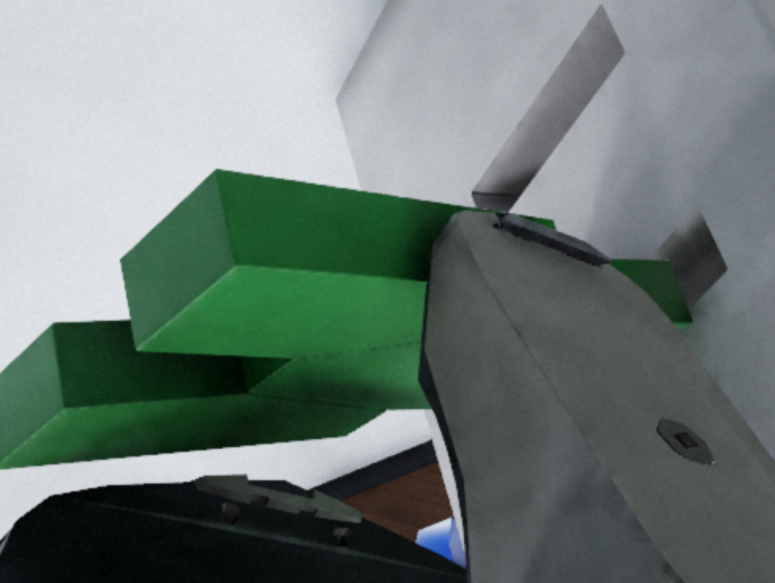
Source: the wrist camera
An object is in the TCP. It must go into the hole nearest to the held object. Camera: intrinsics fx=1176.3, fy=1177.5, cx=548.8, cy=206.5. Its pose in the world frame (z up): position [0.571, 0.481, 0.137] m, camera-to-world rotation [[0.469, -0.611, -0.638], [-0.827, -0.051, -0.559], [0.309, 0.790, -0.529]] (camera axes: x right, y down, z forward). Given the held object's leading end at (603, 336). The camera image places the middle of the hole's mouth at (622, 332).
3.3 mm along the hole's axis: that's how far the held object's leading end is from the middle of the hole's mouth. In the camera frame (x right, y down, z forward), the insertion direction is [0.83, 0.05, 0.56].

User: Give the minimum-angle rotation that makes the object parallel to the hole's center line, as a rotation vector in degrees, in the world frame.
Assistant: [-7, 0, 11]
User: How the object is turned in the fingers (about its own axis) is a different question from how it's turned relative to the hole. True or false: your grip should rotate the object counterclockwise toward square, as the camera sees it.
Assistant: True
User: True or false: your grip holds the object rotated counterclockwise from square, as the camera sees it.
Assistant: False
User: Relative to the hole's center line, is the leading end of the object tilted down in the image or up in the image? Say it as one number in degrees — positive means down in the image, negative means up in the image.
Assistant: +0.6
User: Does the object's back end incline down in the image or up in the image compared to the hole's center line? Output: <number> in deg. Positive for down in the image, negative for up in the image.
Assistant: -0.6
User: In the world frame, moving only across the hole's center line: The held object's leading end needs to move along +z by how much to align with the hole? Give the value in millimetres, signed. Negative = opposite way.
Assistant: -0.6
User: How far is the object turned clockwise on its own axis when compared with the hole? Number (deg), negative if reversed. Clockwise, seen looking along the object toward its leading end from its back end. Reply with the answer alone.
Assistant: +9.0
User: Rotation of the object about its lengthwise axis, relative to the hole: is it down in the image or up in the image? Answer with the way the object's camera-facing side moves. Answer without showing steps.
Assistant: down
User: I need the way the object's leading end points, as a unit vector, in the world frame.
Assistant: [-0.20, -0.97, -0.11]
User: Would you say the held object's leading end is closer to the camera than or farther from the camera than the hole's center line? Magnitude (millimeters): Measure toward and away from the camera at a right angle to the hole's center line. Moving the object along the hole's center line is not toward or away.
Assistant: closer, 0.4 mm
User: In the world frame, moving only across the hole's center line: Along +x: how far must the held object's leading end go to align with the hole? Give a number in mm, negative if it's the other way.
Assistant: -0.1
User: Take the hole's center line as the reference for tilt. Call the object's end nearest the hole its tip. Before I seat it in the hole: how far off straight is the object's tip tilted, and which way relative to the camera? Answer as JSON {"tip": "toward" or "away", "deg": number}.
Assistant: {"tip": "away", "deg": 13.2}
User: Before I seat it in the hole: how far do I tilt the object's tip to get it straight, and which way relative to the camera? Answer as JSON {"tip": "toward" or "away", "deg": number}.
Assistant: {"tip": "toward", "deg": 13.2}
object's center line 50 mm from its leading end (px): (241, 335)
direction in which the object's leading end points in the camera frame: [0.68, 0.08, 0.73]
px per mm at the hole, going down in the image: 8.2
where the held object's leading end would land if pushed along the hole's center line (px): (625, 336)
